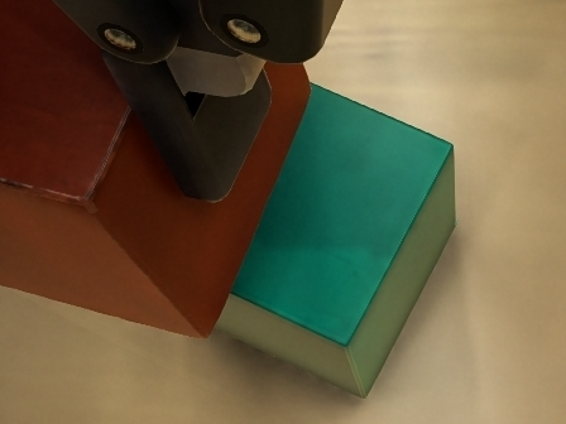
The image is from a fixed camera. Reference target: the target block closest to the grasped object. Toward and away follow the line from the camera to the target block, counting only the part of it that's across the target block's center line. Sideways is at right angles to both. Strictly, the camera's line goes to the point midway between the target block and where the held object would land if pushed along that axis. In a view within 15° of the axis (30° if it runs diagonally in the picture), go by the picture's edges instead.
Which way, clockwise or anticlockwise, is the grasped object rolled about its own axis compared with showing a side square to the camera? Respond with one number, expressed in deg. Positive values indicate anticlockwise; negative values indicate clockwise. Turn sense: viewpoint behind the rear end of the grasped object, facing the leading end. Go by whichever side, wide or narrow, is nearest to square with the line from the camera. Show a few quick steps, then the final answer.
Across its leading end, its midline runs from (78, 308) to (190, 63)
Square to the camera, that would run from (20, 268) to (249, 96)
So it's rolled about 33° anticlockwise
Answer: 33

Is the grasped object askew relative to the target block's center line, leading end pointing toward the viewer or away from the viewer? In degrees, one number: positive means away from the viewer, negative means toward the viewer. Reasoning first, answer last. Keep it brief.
If it were straight, the grasped object would be seen about 26° from end-on
It's seen about 35° from end-on
Its rear end leans 35 - 26 = 9° away from the viewer, so its leading end points toward the viewer
Answer: -9

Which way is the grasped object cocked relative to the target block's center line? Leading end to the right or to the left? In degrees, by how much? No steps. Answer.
Right, 5°

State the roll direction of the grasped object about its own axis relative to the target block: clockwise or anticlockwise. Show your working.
Across its leading end, its midline runs from (78, 308) to (190, 63)
Matched to the target block, that would run from (61, 302) to (207, 68)
So it's rolled about 8° anticlockwise
Answer: Anticlockwise

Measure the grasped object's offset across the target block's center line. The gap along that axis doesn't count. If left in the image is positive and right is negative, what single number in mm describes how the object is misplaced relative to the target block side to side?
+24.5 mm

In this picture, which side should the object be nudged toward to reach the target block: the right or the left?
It should be nudged toward the right.
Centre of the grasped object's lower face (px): (137, 181)
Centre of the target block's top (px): (293, 192)
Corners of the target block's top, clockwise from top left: (244, 49), (457, 142), (347, 350), (126, 244)
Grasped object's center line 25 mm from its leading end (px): (80, 109)
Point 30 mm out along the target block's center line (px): (271, 124)
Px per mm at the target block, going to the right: 5.4
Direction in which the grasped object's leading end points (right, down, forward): [0.17, 0.43, 0.88]
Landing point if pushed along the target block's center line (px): (153, 207)
